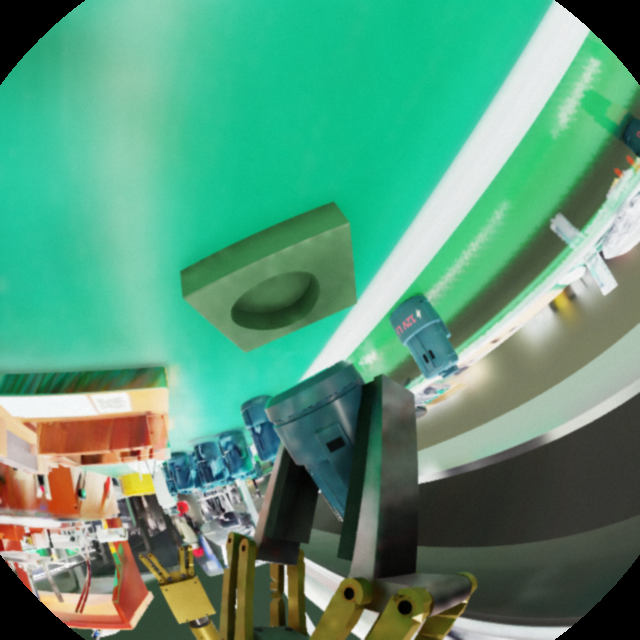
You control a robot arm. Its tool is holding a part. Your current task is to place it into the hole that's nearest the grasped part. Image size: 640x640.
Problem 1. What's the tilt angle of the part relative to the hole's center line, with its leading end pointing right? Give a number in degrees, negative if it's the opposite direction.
-6
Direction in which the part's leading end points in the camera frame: [-0.48, -0.87, 0.15]
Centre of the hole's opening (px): (278, 305)
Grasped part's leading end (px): (306, 379)

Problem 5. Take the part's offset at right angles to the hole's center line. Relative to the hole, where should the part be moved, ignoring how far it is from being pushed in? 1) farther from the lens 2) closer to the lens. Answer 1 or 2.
2

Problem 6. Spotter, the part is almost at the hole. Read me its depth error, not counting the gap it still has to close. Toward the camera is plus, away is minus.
-3 mm

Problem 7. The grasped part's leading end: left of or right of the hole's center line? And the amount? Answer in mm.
Left, 1 mm

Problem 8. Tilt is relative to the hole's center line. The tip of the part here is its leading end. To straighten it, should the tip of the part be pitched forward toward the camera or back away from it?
The tip should be pitched back away from the camera.

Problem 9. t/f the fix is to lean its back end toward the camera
true
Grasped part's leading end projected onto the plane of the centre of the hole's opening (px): (278, 308)
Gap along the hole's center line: 41 mm
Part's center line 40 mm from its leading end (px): (347, 453)
